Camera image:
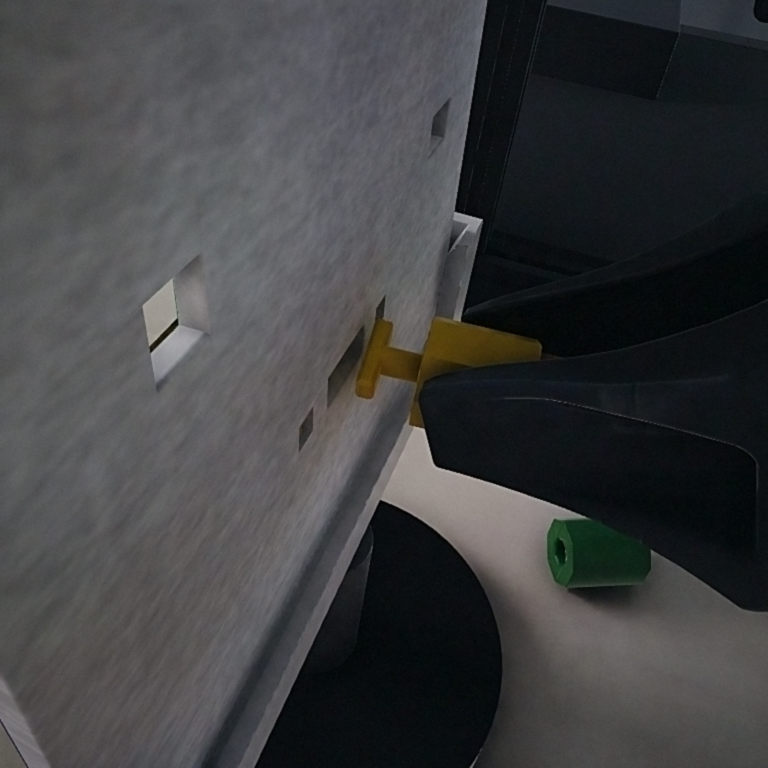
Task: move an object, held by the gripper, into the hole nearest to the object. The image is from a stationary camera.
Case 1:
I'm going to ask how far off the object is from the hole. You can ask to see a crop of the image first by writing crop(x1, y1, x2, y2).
crop(290, 290, 470, 470)
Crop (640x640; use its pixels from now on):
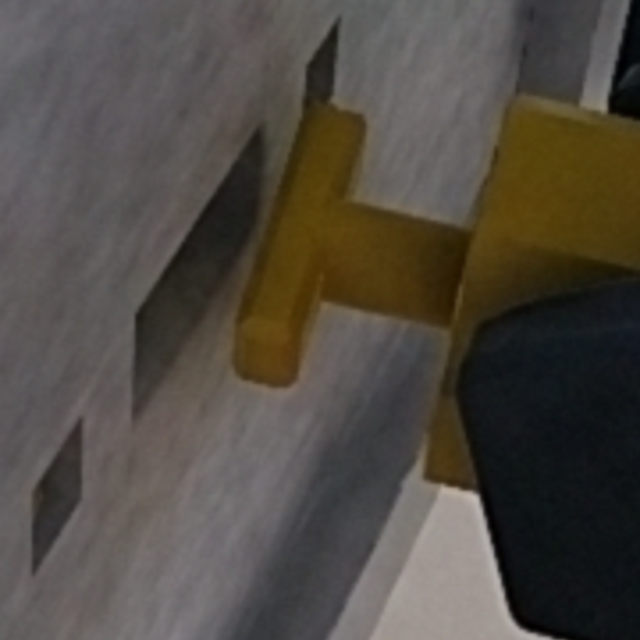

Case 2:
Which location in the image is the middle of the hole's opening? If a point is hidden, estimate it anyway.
[201, 268]

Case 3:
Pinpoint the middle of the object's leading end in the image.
[268, 234]

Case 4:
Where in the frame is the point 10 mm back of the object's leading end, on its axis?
[415, 269]

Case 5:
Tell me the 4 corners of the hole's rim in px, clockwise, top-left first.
[263, 124], [255, 226], [135, 420], [139, 315]

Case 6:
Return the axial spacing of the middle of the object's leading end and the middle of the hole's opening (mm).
2.9

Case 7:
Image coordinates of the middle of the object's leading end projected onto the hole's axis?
[242, 280]

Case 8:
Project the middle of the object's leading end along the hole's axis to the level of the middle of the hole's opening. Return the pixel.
[228, 223]

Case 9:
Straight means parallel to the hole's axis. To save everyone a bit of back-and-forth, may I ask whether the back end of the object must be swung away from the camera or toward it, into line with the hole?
Toward

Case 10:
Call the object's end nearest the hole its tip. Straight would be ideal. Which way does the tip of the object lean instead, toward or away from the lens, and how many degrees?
Toward the lens, 7°

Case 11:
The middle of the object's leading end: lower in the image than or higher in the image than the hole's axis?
higher

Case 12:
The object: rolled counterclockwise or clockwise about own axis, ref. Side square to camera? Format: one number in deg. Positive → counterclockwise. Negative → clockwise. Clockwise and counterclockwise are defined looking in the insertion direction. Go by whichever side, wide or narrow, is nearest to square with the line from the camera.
-36

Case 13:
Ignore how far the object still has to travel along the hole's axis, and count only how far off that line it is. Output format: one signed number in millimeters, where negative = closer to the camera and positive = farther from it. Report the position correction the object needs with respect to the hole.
-3.6

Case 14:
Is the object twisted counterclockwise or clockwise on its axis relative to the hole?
counterclockwise
